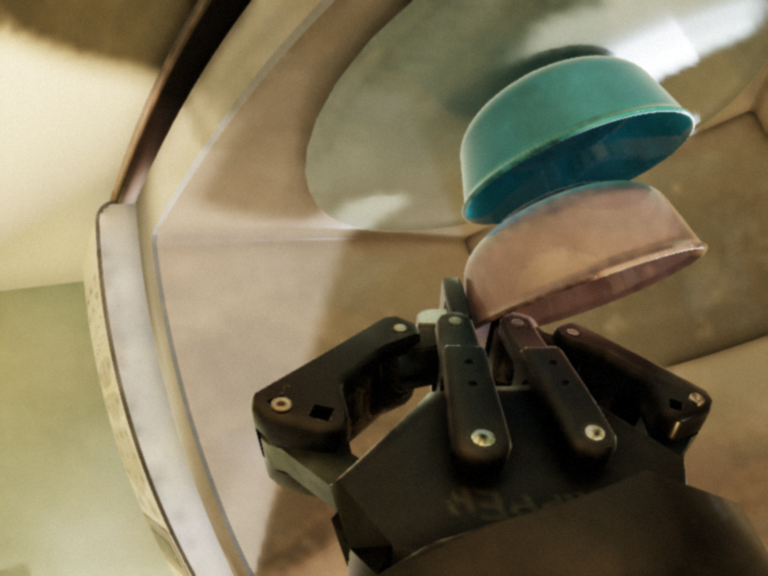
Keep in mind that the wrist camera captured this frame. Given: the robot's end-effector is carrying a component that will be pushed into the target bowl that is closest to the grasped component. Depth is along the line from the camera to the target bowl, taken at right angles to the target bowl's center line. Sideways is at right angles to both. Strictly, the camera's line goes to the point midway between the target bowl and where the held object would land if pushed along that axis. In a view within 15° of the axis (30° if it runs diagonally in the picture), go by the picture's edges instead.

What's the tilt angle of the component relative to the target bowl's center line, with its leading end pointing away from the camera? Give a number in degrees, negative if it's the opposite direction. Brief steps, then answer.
If it were straight, the component would be seen about 81° from end-on
It's seen about 72° from end-on
Its tail end leans 81 - 72 = 9° nearer to the camera, so its leading end points further from the camera
Answer: +9
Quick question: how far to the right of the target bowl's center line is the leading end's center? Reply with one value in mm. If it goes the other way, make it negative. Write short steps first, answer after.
Leading end at (556, 217), target bowl at (582, 176)
Gap along the axis ≈ 12.0 mm
Pushed straight in, it lands at (547, 193)
Its miss has a component of 39.1 px to the left
Scale that way ≈ 2.11 px/mm
Offset = 39.1 / 2.11 = 18.5 mm
Answer: -18.5
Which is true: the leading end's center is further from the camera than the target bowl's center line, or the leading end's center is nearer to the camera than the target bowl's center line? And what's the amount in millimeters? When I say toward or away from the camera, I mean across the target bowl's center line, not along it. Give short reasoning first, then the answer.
Leading end at (556, 217), target bowl at (582, 176)
Gap along the axis ≈ 12.0 mm
Pushed straight in, it lands at (547, 193)
Its miss has a component of 2.4 px further from the camera
Scale that way ≈ 0.5 px/mm
Offset = 2.4 / 0.5 = 4.8 mm
Answer: Further, 4.8 mm
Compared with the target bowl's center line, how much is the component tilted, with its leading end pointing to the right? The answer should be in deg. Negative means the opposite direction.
-1
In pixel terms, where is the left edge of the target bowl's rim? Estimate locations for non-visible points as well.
(473, 222)
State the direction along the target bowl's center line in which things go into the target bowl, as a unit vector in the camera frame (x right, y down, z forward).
[-0.29, -0.95, 0.14]
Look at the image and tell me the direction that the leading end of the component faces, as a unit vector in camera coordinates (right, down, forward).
[-0.23, -0.93, 0.27]
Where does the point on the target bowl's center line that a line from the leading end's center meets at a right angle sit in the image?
(592, 200)
